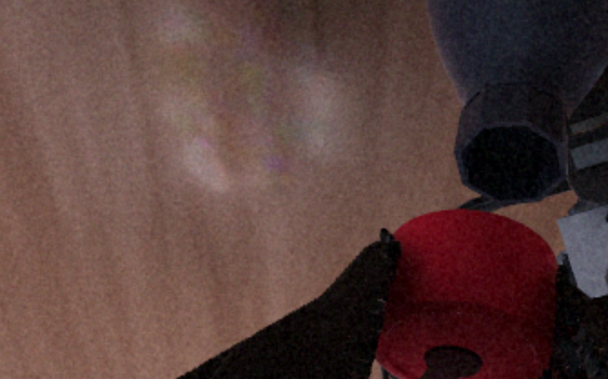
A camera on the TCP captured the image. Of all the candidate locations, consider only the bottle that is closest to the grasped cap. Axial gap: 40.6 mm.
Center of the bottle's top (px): (510, 164)
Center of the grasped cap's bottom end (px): (471, 264)
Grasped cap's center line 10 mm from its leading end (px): (465, 310)
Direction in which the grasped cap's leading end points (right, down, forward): [0.10, -0.74, 0.66]
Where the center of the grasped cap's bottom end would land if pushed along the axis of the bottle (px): (489, 126)
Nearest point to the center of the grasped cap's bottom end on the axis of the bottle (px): (497, 302)
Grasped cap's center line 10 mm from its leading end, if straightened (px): (465, 306)
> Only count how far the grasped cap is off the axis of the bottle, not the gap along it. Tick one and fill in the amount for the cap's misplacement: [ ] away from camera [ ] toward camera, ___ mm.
Toward camera, 10 mm
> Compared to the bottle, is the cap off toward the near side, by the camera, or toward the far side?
Toward the near side, 10 mm.
